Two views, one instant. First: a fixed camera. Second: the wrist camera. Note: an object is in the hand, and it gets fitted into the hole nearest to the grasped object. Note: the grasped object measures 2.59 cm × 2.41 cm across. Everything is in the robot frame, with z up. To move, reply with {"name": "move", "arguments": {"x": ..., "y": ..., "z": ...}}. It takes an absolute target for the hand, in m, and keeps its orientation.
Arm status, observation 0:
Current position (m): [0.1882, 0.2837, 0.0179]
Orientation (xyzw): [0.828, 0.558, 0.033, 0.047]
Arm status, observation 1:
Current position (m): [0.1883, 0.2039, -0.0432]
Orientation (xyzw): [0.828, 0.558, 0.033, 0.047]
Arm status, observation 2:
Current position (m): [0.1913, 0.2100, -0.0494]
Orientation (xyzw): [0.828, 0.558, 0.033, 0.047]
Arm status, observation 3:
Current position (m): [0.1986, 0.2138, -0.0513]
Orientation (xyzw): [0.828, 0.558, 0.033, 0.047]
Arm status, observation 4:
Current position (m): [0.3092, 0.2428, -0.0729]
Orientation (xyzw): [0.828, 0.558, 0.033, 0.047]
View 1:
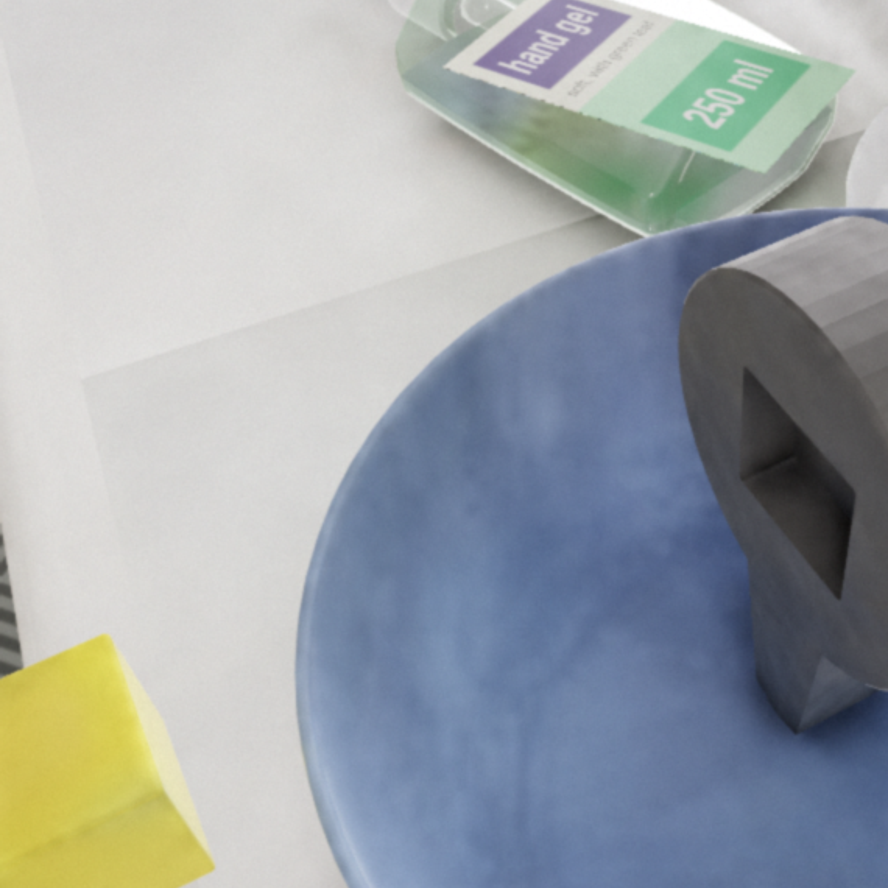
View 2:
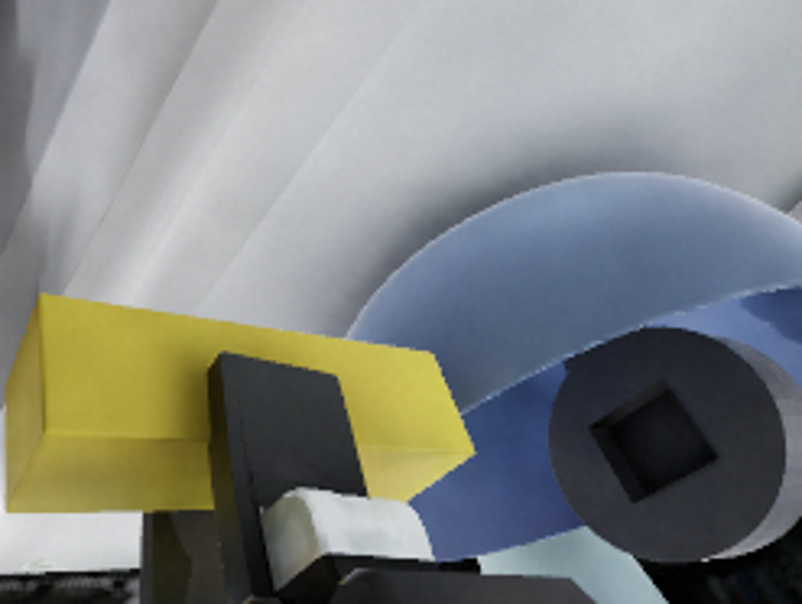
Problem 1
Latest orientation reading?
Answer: [0.828, 0.558, 0.033, 0.047]
